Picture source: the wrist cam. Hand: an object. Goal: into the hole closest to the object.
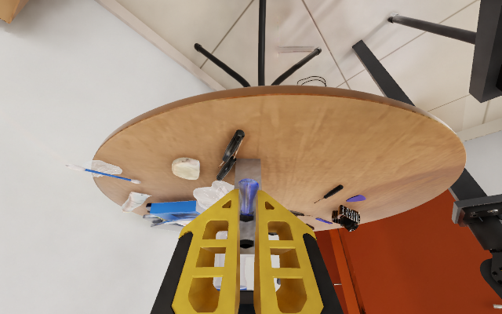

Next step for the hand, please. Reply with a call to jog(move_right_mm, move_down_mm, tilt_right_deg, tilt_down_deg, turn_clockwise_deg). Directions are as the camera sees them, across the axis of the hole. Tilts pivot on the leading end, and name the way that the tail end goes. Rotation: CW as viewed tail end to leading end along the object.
jog(-0.8, 2.9, 0, -3, 0)

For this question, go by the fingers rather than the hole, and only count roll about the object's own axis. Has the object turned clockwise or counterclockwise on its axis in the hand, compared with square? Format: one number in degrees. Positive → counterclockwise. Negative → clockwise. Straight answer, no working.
-7
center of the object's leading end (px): (246, 214)
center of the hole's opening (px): (246, 218)
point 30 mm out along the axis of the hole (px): (246, 208)
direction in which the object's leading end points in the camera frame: [-0.03, 0.50, 0.87]

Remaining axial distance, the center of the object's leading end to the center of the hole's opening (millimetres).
Unclear when looking along the axis: roughly 0 to 5 mm. A look from the side would help.
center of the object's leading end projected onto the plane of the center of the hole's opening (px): (246, 214)
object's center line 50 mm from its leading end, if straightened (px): (247, 194)
